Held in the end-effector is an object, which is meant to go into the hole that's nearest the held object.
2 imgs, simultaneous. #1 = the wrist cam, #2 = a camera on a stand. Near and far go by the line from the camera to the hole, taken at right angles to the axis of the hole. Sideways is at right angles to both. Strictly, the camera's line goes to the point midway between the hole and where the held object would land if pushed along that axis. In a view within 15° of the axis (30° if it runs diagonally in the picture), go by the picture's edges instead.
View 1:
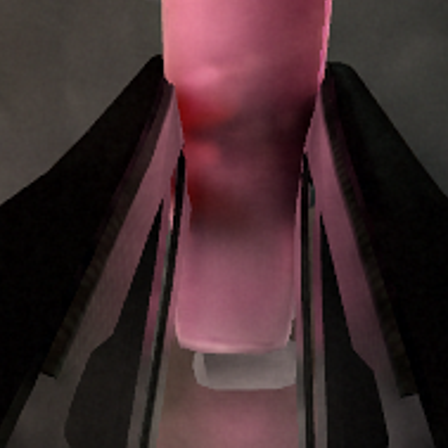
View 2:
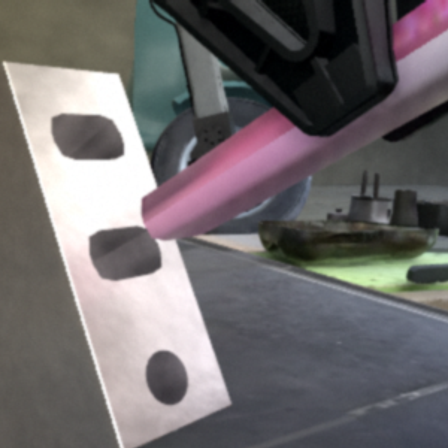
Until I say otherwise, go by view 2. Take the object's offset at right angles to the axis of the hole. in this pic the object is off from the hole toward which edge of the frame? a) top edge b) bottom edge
a

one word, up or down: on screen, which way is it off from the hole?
up

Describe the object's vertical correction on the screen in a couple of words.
Move it down

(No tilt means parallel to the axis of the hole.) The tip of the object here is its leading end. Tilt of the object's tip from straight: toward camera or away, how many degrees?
Away, 4°

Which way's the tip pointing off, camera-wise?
Away from the camera.

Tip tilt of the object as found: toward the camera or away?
As found, the tip is tilted 4° away from the camera.

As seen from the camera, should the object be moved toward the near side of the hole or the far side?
near
